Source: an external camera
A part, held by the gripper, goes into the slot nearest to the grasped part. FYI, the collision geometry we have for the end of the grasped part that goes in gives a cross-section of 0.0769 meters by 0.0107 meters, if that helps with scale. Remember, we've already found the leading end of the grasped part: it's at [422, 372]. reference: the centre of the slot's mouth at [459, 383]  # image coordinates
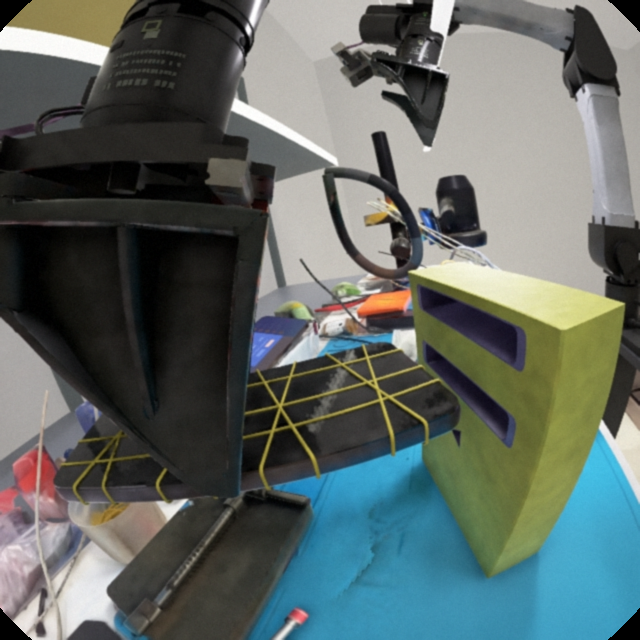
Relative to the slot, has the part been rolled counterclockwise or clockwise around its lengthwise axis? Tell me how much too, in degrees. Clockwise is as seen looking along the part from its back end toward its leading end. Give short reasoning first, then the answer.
Across its leading end, its midline runs from [422, 362] to [422, 381]
Matched to the slot, that would run from [422, 362] to [422, 381]
So it's rolled about 0°
Answer: 0°
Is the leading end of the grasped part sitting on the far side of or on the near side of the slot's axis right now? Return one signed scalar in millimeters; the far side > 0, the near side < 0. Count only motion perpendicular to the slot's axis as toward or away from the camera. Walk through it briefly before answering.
Leading end at [422, 372], slot at [459, 383]
Gap along the axis ≈ 18.6 mm
Pushed straight in, it lands at [458, 361]
Its miss has a component of 5.5 px to the near side
Scale that way ≈ 0.9 px/mm
Offset = 5.5 / 0.9 = 6.1 mm
Answer: -6.1
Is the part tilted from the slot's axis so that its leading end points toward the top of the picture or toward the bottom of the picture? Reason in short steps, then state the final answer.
Leading end at [422, 372]
50 mm back along its center line: [311, 404]
If it were straight, that would be at [310, 400]
The difference has a component of 4.9 px toward the bottom of the picture
At about 2.38 px/mm, that's 4.9 / 2.38 = 2.1 mm
Its back end leans asin(2.1 / 50) = 2° that way, so its leading end points toward the top of the picture
Answer: Up
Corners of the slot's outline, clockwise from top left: [425, 341], [510, 415], [505, 443], [426, 362]
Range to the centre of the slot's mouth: 14.6 cm
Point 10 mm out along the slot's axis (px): [440, 388]
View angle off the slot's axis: 65°
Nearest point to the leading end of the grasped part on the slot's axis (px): [423, 394]
